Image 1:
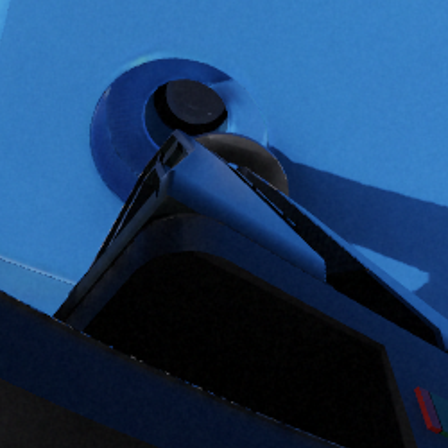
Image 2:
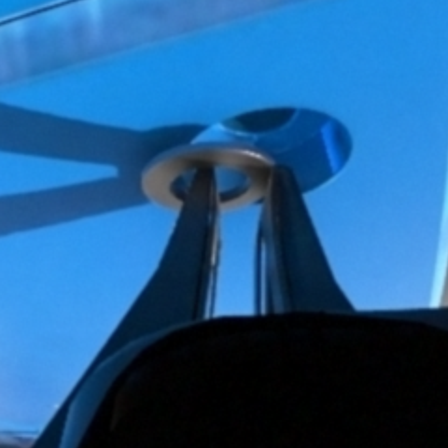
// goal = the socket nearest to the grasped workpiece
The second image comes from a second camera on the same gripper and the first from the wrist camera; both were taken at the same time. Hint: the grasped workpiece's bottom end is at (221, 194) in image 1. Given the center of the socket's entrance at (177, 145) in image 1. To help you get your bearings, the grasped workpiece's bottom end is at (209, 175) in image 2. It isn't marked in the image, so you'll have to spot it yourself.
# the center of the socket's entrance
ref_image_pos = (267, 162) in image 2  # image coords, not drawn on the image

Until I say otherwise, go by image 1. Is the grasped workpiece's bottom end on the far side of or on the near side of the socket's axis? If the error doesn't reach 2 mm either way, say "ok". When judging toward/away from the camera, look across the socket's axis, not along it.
Far side
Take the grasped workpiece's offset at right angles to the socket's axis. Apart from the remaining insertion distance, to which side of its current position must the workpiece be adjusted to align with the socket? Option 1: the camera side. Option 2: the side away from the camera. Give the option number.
1
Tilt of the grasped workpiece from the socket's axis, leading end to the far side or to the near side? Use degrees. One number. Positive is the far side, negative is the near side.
2.8
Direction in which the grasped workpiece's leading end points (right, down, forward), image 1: [-0.01, -0.38, 0.92]
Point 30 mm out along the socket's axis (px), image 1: (157, 211)
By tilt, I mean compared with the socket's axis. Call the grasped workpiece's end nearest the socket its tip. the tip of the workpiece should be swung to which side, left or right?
right
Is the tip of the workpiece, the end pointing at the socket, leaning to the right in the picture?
No
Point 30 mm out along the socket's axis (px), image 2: (291, 281)
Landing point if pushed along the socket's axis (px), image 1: (222, 186)
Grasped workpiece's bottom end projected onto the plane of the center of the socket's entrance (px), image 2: (207, 162)
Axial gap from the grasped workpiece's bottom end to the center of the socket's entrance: 4 mm
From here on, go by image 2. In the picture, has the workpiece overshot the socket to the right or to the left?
It has overshot to the left.
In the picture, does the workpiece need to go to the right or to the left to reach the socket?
It needs to go to the right.
